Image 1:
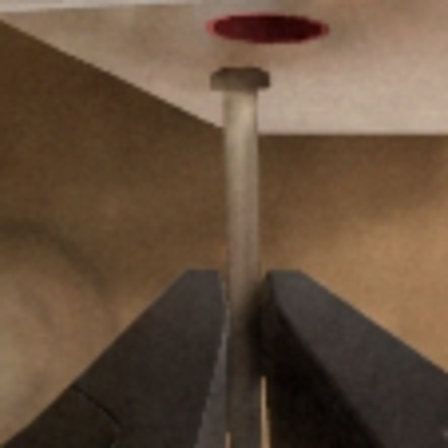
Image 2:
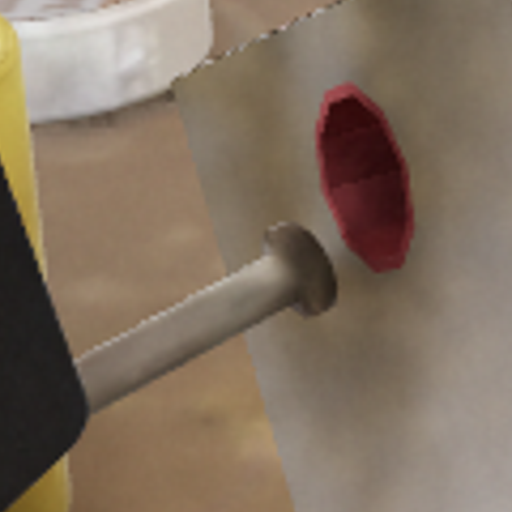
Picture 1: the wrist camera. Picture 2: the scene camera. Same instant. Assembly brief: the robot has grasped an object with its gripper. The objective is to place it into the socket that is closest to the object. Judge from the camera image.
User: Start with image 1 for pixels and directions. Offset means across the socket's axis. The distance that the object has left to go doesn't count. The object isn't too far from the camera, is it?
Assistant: Yes, it is.
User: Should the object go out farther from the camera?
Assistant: No
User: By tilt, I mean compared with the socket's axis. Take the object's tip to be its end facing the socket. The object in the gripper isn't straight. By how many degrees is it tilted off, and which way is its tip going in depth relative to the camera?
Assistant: 11°, tip toward the camera
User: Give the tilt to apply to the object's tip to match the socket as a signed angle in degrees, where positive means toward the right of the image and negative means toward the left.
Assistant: +3°
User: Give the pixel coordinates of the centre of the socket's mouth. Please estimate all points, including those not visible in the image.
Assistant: (266, 29)
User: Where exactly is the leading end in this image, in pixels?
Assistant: (240, 67)
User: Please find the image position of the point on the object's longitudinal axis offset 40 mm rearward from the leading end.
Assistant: (245, 435)
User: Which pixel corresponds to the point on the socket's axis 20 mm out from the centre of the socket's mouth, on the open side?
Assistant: (258, 223)
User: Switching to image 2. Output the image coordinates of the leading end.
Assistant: (317, 259)
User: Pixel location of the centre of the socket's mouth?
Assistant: (363, 179)
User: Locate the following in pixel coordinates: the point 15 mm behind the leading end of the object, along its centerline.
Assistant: (139, 357)
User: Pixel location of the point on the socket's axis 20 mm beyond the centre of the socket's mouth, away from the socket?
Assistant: (98, 253)
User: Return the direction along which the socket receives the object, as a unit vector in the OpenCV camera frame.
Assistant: [0.85, -0.30, 0.43]
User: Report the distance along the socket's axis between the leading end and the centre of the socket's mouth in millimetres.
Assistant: 3 mm
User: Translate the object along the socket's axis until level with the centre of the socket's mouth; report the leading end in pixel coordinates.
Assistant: (354, 248)
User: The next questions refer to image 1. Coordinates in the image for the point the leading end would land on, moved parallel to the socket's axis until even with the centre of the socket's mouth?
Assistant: (241, 40)
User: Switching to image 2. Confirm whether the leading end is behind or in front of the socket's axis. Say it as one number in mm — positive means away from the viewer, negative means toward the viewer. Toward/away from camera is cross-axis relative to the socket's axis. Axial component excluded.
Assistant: 4
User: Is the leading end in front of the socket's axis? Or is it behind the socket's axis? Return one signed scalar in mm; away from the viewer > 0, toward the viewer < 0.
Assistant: 4
